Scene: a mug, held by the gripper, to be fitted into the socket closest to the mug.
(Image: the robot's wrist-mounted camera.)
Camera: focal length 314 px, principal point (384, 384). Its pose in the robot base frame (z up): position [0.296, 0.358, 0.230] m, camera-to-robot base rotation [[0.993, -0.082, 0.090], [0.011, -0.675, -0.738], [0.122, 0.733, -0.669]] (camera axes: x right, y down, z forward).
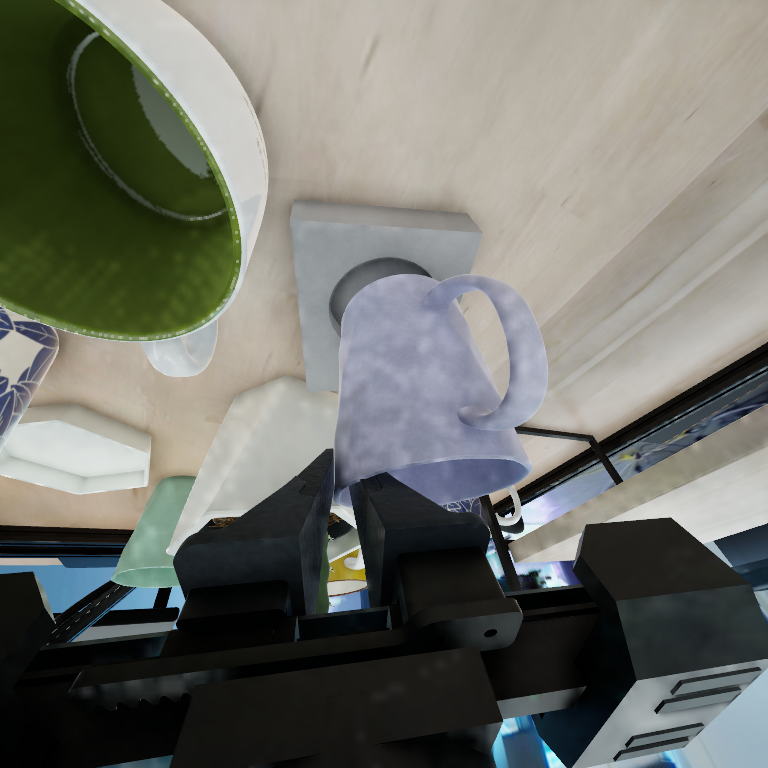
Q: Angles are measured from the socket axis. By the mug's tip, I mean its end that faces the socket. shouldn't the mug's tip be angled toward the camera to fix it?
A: no
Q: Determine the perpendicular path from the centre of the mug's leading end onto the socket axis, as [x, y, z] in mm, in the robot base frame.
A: [-6.7, -4.9, 0.0]
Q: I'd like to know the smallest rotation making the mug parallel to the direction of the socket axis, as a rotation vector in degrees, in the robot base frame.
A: [-11, 0, 0]
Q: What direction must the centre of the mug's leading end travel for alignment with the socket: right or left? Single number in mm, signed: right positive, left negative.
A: -7.6
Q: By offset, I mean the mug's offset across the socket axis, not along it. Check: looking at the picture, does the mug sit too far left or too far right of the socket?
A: Too far right
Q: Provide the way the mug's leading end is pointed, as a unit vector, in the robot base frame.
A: [0.01, 0.19, -0.98]
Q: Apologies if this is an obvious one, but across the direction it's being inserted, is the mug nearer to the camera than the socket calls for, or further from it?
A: nearer
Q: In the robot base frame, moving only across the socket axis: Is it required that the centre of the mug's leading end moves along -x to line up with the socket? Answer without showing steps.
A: Yes
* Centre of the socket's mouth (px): (385, 311)
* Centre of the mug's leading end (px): (399, 320)
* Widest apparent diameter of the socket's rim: 112 px
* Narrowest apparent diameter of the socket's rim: 94 px
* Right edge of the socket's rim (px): (439, 297)
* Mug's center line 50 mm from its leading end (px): (412, 391)
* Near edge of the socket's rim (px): (371, 259)
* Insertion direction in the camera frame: [-0.12, -0.73, 0.67]
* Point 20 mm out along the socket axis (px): (389, 330)
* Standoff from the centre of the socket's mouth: 16.9 mm
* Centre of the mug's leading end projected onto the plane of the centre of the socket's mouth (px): (395, 304)
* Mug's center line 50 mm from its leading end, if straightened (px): (415, 380)
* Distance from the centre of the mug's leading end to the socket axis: 8.3 mm
